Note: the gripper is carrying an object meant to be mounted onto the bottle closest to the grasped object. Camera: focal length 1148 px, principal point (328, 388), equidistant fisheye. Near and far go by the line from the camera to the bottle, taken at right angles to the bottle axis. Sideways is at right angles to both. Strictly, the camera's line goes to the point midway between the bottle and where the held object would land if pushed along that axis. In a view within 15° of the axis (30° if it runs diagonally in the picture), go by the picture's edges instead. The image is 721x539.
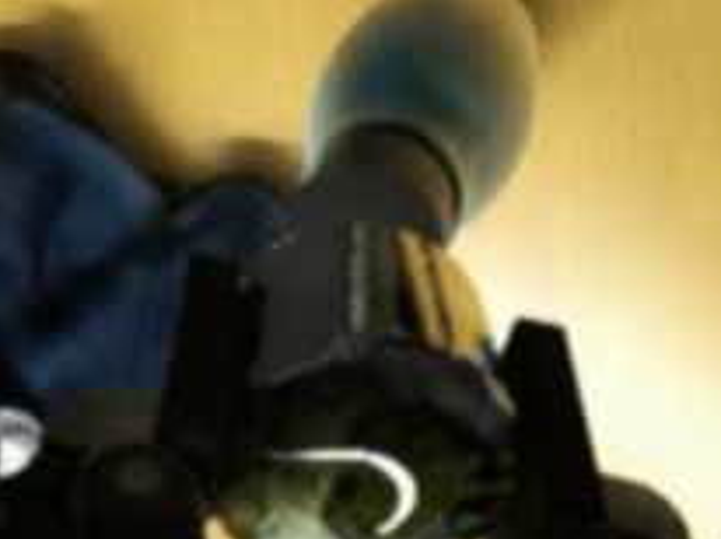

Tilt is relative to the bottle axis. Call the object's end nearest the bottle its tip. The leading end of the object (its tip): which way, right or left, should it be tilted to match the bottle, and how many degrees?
Right, 15°

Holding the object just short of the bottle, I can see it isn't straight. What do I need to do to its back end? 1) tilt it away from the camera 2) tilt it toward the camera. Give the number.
2

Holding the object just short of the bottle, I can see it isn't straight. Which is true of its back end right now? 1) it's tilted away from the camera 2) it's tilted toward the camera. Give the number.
1

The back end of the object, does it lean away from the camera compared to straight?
Yes

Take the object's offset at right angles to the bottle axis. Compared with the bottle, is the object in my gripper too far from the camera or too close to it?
It's too close to the camera.

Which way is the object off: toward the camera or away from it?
Toward the camera, 13.5 mm.

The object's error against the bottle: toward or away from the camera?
Toward

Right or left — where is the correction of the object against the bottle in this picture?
Left

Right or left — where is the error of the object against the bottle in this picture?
Right
